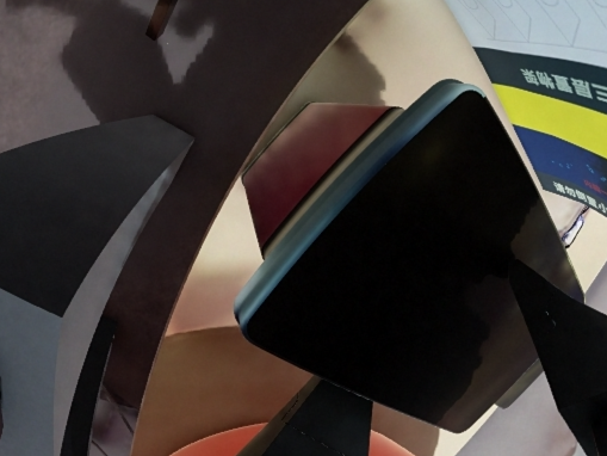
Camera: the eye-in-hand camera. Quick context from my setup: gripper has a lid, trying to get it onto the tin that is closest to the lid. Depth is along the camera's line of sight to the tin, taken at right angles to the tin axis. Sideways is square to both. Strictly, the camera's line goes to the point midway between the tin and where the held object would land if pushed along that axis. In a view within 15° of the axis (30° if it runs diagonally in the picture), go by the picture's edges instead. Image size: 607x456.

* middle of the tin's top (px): (417, 261)
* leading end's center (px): (452, 298)
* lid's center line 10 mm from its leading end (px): (468, 313)
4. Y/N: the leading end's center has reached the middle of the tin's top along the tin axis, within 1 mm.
no
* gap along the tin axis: 47.9 mm
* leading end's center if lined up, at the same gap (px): (476, 311)
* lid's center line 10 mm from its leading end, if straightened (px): (468, 313)
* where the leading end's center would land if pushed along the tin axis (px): (395, 248)
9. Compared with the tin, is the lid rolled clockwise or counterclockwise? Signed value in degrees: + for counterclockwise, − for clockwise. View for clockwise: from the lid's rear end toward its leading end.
0
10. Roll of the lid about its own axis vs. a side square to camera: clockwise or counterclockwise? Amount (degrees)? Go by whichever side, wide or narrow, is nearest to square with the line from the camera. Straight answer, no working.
1° clockwise
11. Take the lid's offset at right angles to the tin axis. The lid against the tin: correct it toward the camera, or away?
away
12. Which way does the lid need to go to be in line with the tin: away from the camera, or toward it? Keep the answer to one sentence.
It needs to go away from the camera.
